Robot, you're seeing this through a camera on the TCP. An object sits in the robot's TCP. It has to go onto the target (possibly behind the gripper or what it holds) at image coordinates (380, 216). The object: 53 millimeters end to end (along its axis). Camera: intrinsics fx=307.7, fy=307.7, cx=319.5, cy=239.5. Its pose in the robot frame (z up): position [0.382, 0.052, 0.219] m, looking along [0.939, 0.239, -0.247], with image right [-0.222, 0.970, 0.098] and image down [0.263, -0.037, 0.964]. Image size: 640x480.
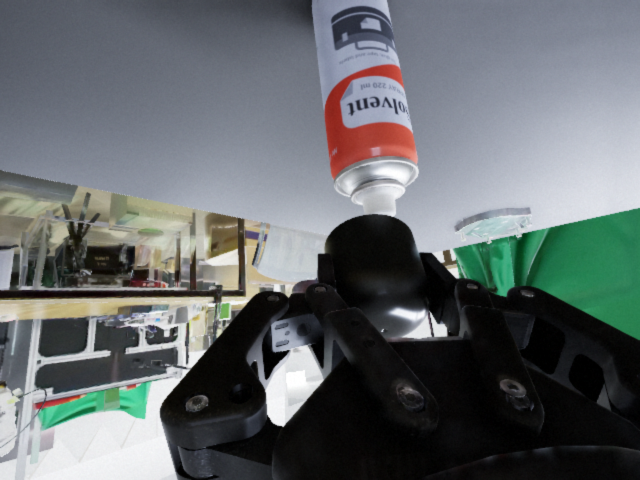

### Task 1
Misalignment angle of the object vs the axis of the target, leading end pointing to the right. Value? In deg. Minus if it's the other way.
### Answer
-3
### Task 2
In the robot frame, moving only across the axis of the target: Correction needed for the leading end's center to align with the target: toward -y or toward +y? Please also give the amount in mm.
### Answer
8 mm +y
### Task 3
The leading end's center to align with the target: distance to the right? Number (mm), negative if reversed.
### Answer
10
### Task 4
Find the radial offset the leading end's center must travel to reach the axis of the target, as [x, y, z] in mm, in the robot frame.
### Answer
[-6.8, 7.5, 0.0]
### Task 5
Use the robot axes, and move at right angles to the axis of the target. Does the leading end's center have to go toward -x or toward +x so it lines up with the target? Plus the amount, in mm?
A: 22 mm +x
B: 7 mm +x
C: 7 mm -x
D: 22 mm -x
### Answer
C
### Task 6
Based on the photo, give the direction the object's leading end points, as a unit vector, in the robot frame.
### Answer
[0.48, 0.17, -0.86]
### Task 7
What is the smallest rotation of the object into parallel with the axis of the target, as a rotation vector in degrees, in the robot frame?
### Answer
[-10, 29, 0]
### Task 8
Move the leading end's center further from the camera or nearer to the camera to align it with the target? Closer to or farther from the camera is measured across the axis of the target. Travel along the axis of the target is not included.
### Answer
nearer
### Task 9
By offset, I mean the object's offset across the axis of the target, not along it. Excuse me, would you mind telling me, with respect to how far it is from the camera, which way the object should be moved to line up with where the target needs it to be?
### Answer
Nearer the camera
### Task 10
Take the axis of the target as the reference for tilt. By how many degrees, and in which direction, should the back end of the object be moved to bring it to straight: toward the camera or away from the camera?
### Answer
30°, away from the camera
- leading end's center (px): (368, 247)
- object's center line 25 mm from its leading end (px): (375, 281)
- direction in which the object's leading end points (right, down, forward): [-0.03, -0.71, 0.70]
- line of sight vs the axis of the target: 73 degrees
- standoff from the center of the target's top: 17 mm
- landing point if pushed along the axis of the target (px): (364, 220)
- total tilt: 30 degrees
